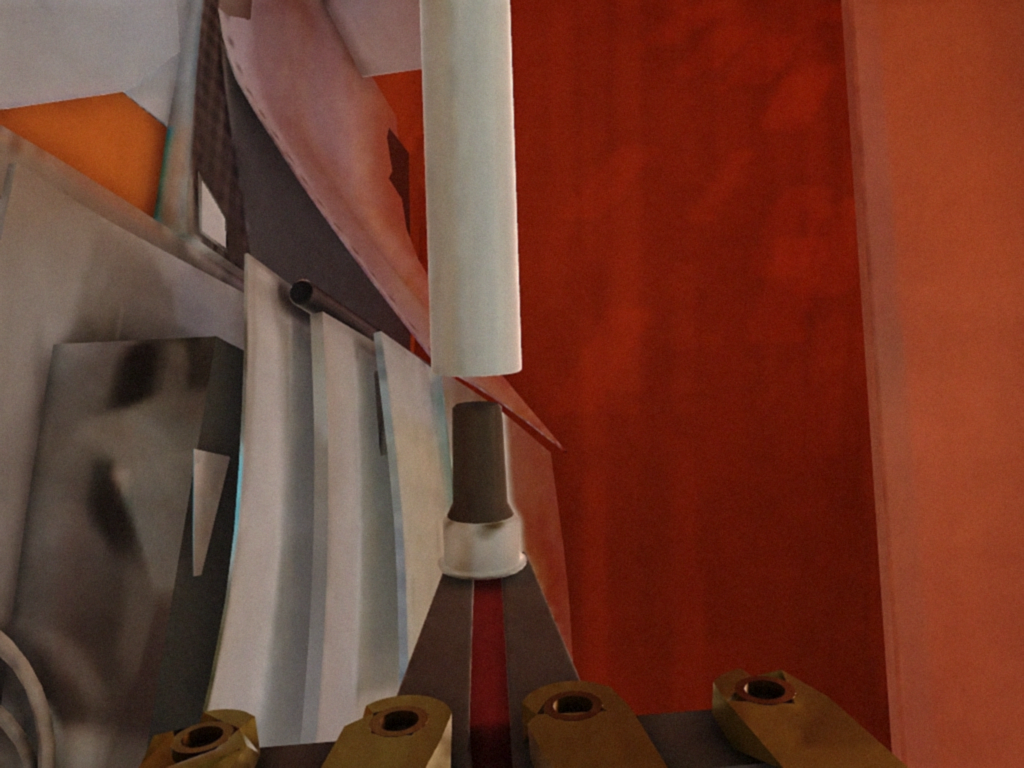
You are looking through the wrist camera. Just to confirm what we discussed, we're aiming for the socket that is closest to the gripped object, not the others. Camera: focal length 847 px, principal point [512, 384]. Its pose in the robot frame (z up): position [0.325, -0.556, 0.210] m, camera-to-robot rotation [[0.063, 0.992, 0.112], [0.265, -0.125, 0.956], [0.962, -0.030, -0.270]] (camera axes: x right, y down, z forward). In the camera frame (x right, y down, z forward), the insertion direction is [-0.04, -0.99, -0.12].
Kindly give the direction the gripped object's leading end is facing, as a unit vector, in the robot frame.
[-1.00, 0.01, 0.03]
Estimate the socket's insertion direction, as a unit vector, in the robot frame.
[-1.00, 0.00, 0.03]
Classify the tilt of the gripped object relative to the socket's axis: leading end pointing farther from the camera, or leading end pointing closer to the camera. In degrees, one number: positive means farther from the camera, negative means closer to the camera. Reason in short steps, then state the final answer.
Leading end at [476, 404]
20 mm back along its center line: [480, 521]
If it were straight, that would be at [481, 521]
The difference has a component of 0.1 px closer to the camera
At about 1.67 px/mm, that's 0.1 / 1.67 = 0.1 mm
Its back end leans asin(0.1 / 20) = 0° that way
Answer: 0
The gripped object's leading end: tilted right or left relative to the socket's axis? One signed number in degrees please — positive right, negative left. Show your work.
Leading end at [476, 404]
20 mm back along its center line: [480, 521]
If it were straight, that would be at [481, 521]
The difference has a component of 0.8 px left
At about 5.95 px/mm, that's 0.8 / 5.95 = 0.1 mm
Its back end leans asin(0.1 / 20) = 0° that way
Answer: 0
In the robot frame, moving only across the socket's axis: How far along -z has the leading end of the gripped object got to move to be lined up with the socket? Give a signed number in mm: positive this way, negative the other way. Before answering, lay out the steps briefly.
Move right ≈ 0.2 mm, along [0.03, 0.31, 0.95]
Move farther from the camera ≈ 1.8 mm, along [-0.01, 0.95, -0.31]
z: 0.2 × 0.95 + 1.8 × -0.31 = -0.4 mm
Answer: 0.4
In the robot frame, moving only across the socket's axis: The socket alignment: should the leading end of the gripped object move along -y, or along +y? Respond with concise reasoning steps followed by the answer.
Move right ≈ 0.2 mm, along [0.03, 0.31, 0.95]
Move farther from the camera ≈ 1.8 mm, along [-0.01, 0.95, -0.31]
y: 0.2 × 0.31 + 1.8 × 0.95 = 1.8 mm
Answer: +y
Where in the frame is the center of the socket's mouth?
[476, 371]
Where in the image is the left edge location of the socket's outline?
[437, 372]
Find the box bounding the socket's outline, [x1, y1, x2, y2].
[437, 367, 515, 375]
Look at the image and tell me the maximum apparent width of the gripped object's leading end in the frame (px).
50
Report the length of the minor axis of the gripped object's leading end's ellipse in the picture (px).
7
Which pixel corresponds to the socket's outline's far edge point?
[476, 367]
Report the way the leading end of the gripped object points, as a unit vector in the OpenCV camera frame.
[-0.03, -0.99, -0.12]
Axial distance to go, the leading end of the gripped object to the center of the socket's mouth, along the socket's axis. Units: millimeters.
5.3 mm
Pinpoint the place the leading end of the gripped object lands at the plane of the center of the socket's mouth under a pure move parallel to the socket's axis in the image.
[475, 372]
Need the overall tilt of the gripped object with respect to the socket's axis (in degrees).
0
